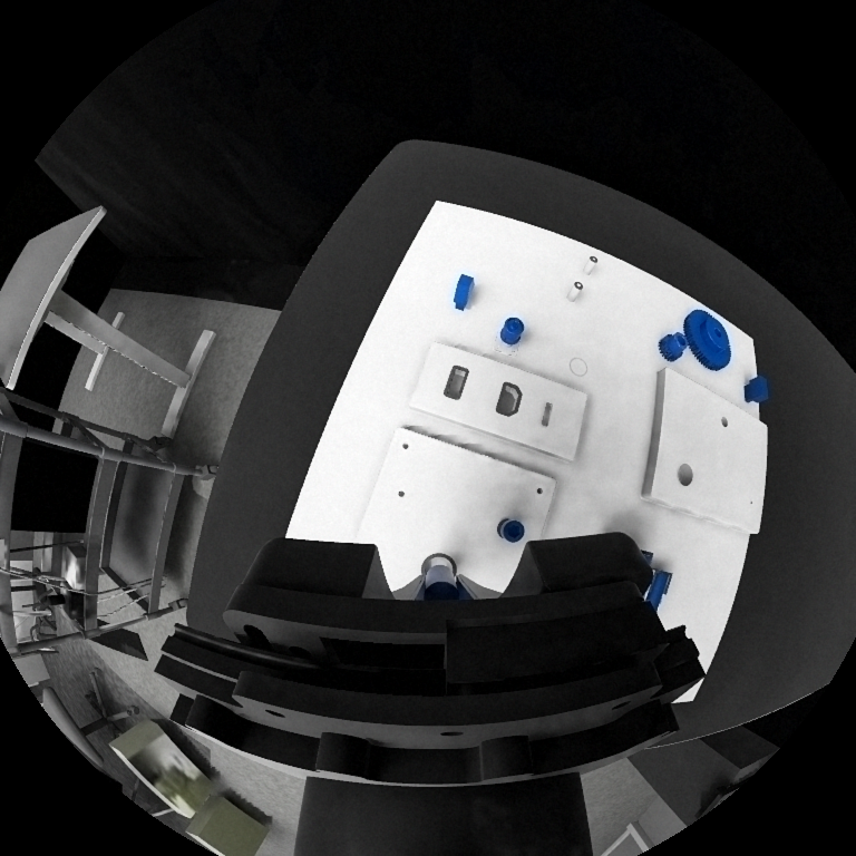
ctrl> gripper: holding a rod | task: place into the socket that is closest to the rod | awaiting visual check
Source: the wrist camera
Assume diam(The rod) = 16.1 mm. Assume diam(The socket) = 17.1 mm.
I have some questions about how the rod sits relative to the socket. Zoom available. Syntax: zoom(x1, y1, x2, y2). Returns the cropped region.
zoom(360, 510, 480, 630)
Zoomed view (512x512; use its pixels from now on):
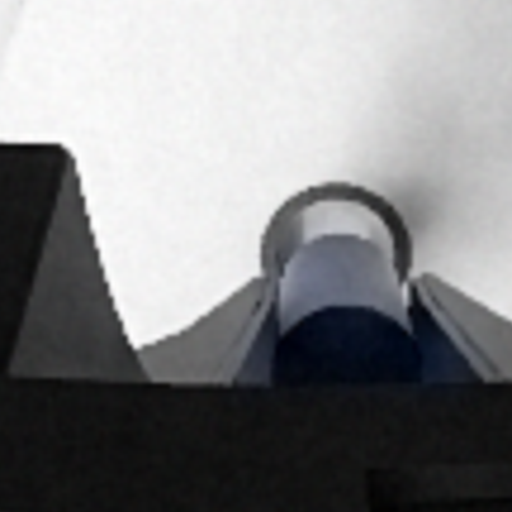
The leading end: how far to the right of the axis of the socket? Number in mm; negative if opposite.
0
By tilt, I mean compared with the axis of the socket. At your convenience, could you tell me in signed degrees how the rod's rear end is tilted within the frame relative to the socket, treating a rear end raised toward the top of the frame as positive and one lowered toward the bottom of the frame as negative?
+2°
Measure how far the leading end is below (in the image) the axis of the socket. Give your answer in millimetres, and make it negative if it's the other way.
2
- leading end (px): (339, 289)
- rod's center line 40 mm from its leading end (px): (344, 358)
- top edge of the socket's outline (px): (336, 198)
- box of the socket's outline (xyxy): [276, 199, 395, 312]
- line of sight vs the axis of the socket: 12°
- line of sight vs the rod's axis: 11°
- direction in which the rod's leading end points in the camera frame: [0.02, 0.26, 0.97]
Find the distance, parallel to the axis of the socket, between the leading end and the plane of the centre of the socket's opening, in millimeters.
Hard to tell from nearly end-on: probably 8 to 30 mm. A side view would settle it.
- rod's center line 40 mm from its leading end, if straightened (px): (345, 369)
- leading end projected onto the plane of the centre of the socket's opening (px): (338, 272)
